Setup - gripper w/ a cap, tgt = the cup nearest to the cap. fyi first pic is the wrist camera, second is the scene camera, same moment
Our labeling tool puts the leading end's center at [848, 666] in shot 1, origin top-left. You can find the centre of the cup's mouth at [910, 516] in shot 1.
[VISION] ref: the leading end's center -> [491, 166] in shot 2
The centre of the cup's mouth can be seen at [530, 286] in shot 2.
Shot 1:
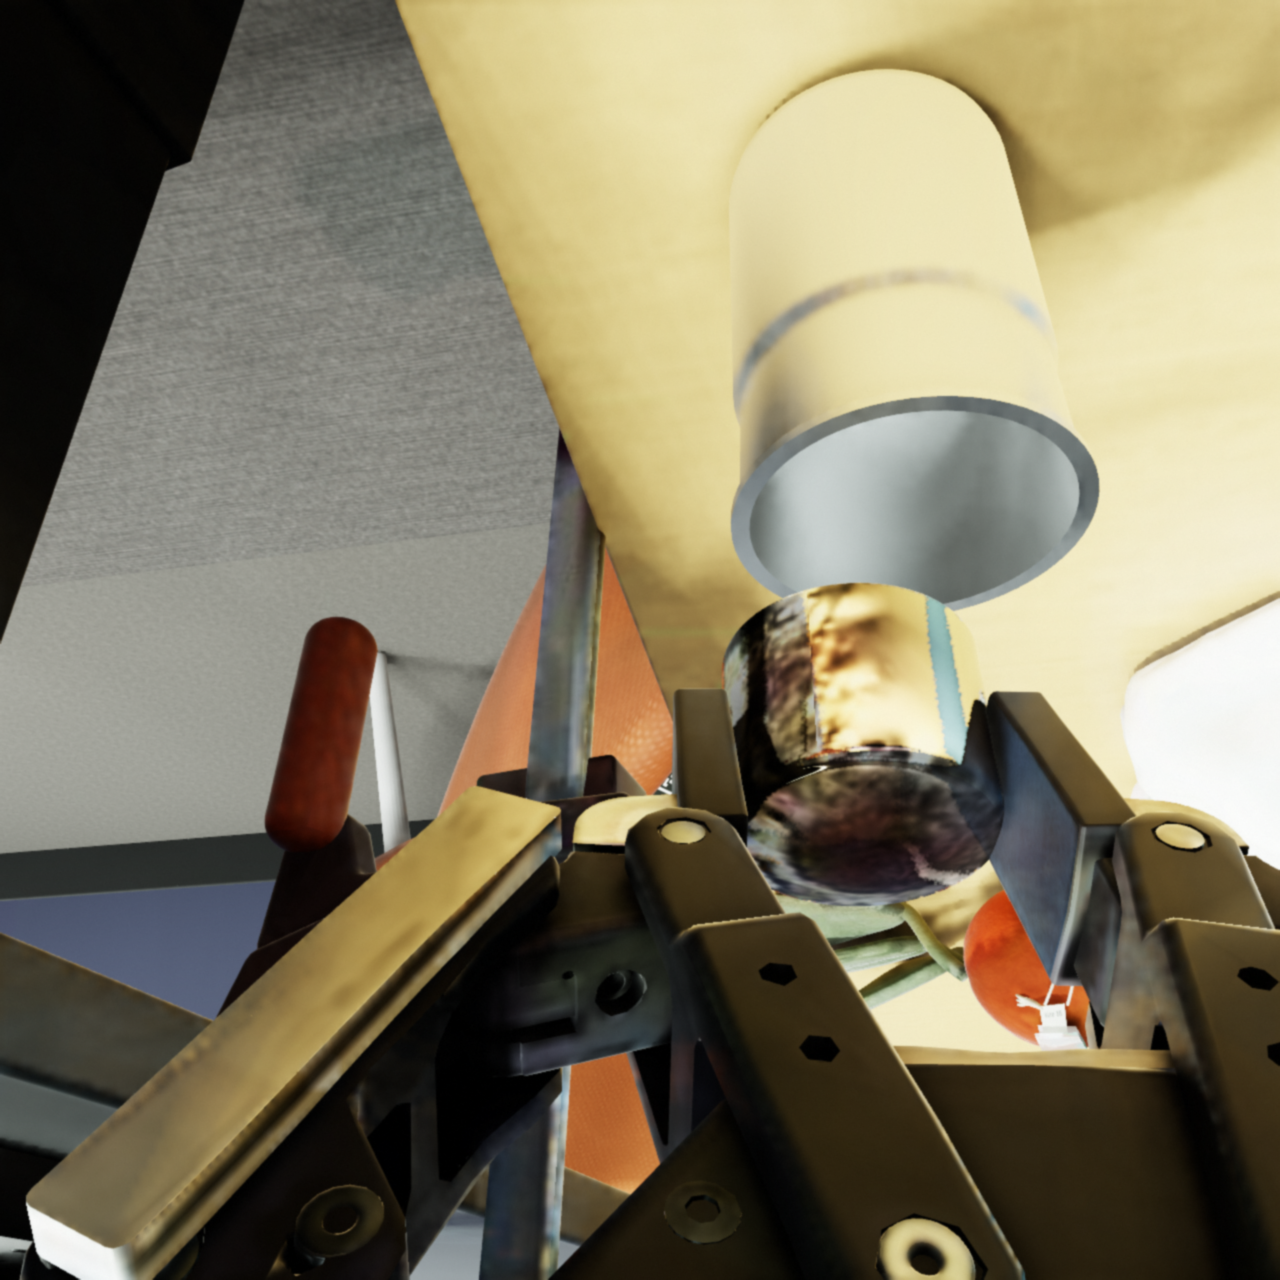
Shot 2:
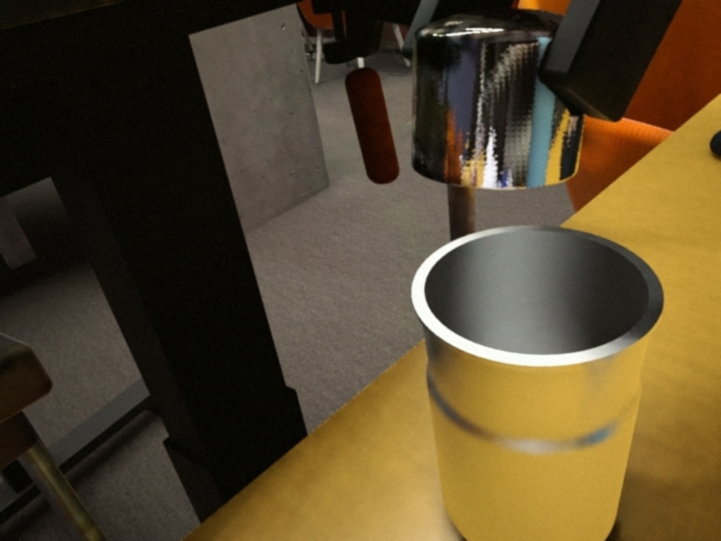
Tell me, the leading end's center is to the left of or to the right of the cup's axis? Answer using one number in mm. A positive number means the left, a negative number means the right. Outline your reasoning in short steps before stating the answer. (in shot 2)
Leading end at [491, 166], cup at [530, 286]
Gap along the axis ≈ 28.1 mm
Pushed straight in, it lands at [493, 267]
Its miss has a component of 36.8 px to the left
Scale that way ≈ 4.11 px/mm
Offset = 36.8 / 4.11 = 9.0 mm
Answer: 9.0

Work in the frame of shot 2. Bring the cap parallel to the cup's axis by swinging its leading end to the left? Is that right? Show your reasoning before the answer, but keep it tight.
Leading end at [491, 166]
30 mm back along its center line: [503, 26]
If it were straight, that would be at [489, 30]
The difference has a component of 13.2 px to the right
At about 4.98 px/mm, that's 13.2 / 4.98 = 2.7 mm
Its rear end leans asin(2.7 / 30) = 5° that way, so its leading end points to the left
Answer: No

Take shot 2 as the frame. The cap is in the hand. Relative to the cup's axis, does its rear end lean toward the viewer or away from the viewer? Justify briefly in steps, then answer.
If it were straight, the cap would be seen about 67° from end-on
It's seen about 75° from end-on
Its rear end leans 75 - 67 = 8° away from the viewer, so its leading end points toward the viewer
Answer: Away

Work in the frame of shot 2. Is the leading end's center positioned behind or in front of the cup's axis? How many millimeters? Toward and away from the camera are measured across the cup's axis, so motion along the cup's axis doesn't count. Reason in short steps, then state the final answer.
Shot 2: leading end at [491, 166], cup at [530, 286]
Shot 1: leading end at [848, 666], cup at [910, 516]
Let g be the gap along the axis, d the offset away from shot 2's camera, and s the offset to the right in shot 2
s ≈ -8.9 mm
In shot 2 it looks 27.7 mm out along the axis: 0.82 g + 0.58 d + 0.02 s = 27.7
In shot 1 it looks 20.6 mm out along the axis: 0.8 g - 0.53 d - 0.29 s = 20.6
Solving: g = 28.1 mm, d = 8.4 mm
Answer: 8.4 mm behind
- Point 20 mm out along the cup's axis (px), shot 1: [924, 621]
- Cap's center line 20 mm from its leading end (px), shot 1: [857, 776]
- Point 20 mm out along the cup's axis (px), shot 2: [532, 213]
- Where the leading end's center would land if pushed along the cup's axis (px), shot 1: [833, 516]
